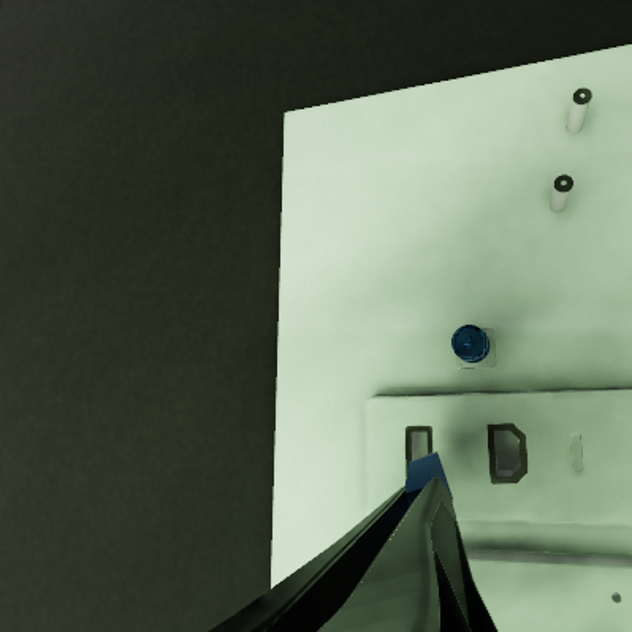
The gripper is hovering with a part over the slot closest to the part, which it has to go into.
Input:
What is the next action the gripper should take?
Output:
Swing the part's tail end 4° up in the image, pivoting on its leading end. Roll it 17° clockwise, as seen from its tail end. Move the part 10.2 mm left and 5.5 mm up in the image. Then slide it straight in.
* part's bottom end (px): (437, 477)
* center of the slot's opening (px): (419, 455)
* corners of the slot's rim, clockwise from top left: (410, 431), (427, 431), (428, 478), (411, 478)
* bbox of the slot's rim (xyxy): [410, 431, 428, 478]
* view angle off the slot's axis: 18°
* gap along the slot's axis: 11.8 mm
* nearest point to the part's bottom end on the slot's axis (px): (411, 461)
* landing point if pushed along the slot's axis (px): (442, 469)
